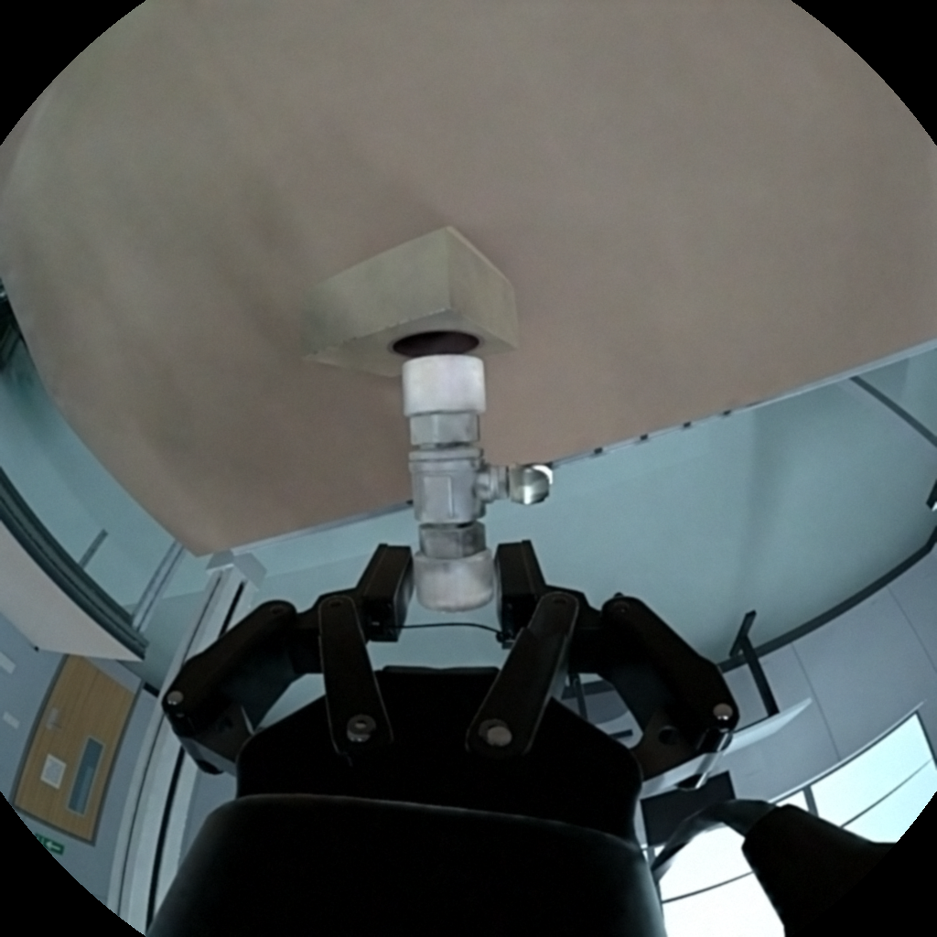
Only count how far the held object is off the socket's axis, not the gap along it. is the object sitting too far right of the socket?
yes

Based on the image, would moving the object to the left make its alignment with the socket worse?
No

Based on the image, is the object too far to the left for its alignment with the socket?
No

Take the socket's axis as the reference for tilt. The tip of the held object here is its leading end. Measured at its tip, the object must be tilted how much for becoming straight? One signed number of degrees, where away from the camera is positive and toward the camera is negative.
+2.0°

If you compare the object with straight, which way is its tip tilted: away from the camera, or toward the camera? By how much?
Toward the camera, 2.0 degrees

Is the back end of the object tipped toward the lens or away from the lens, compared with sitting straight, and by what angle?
Away from the lens, 2.0°

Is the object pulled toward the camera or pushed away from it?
pushed

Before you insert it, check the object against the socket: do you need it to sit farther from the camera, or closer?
Closer

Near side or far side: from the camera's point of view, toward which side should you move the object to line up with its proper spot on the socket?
Near side
